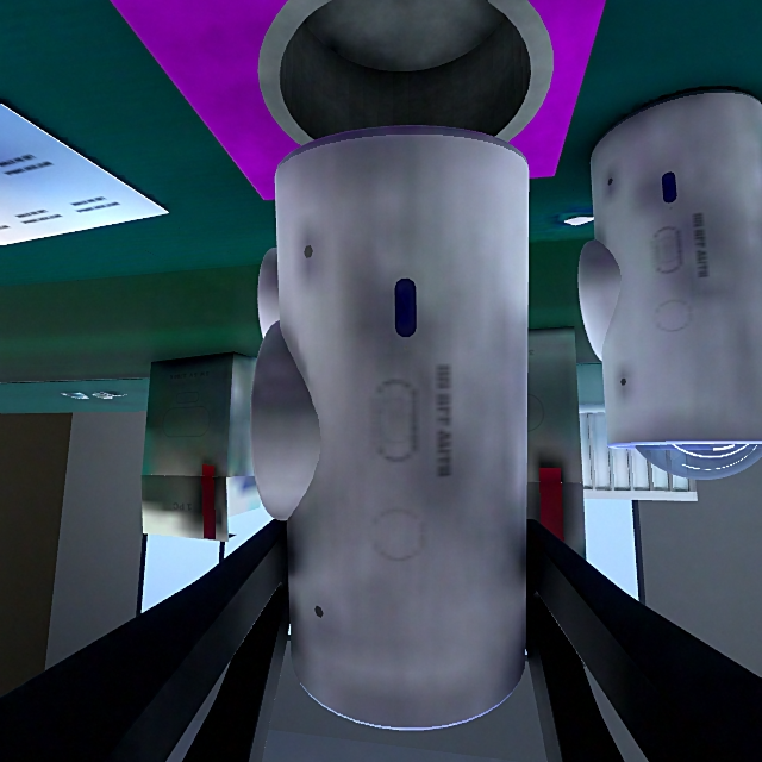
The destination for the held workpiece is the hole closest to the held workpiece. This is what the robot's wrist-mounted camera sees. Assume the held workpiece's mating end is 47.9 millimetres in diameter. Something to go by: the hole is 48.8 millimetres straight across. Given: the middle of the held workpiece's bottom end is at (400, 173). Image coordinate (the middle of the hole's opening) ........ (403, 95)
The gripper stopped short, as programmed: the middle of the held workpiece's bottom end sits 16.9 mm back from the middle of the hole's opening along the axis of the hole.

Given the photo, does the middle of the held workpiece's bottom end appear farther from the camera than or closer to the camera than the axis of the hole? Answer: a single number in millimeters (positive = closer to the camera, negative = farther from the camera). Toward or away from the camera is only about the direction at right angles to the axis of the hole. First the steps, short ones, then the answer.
Leading end at (400, 173), hole at (403, 95)
Gap along the axis ≈ 16.9 mm
Pushed straight in, it lands at (400, 95)
Its miss has a component of 0.5 px closer to the camera
Scale that way ≈ 3.6 px/mm
Offset = 0.5 / 3.6 = 0.1 mm
Answer: 0.1
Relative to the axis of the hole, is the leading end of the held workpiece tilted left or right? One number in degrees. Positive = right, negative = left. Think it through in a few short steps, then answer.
Leading end at (400, 173)
50 mm back along its center line: (404, 428)
If it were straight, that would be at (399, 431)
The difference has a component of 4.3 px right
At about 5.27 px/mm, that's 4.3 / 5.27 = 0.8 mm
Its rear end leans asin(0.8 / 50) = 1° that way, so its leading end points left
Answer: -1
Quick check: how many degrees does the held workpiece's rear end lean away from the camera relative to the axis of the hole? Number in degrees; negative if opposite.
14
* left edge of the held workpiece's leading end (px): (278, 176)
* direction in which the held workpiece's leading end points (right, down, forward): [-0.02, -1.00, -0.08]
